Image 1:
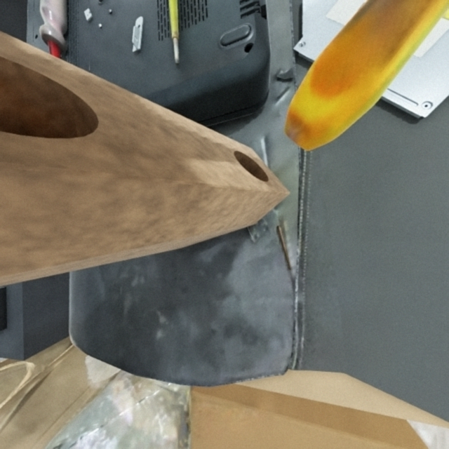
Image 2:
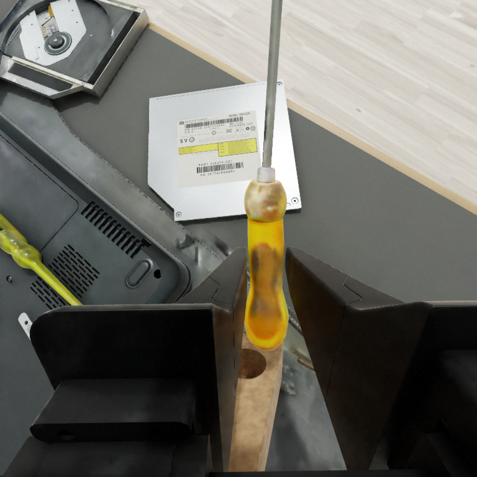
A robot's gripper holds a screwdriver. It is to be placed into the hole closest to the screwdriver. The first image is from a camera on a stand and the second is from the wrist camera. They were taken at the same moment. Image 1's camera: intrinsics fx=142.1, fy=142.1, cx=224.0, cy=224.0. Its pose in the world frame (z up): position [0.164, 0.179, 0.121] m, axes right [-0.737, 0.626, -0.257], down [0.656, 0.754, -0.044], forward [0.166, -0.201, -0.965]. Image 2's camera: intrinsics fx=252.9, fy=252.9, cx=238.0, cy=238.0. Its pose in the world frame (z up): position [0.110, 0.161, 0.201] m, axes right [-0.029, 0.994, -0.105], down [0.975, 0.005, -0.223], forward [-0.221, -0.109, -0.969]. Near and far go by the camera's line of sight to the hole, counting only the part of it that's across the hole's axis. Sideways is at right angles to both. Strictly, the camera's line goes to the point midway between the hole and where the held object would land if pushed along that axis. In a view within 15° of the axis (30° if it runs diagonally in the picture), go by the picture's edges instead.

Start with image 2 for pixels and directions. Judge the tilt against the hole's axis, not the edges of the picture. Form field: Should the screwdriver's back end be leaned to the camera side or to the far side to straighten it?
The back end should be leaned 6° to the far side.
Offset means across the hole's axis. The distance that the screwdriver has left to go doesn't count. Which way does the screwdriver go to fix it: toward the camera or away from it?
Away from the camera, 8 mm.
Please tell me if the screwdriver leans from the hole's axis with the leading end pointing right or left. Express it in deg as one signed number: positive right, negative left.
1
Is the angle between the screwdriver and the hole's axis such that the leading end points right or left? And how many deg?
right, 1 degree
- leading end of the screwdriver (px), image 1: (295, 141)
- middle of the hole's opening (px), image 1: (251, 165)
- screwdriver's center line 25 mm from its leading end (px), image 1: (373, 48)
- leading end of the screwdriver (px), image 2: (265, 342)
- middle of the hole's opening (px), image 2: (245, 362)
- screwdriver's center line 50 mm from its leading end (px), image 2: (267, 253)
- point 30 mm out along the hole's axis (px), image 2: (246, 315)
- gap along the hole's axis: 20 mm
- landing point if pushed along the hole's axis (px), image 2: (264, 374)
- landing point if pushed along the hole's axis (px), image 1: (259, 181)
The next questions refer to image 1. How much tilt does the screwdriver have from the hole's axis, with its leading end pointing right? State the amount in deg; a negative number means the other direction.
3
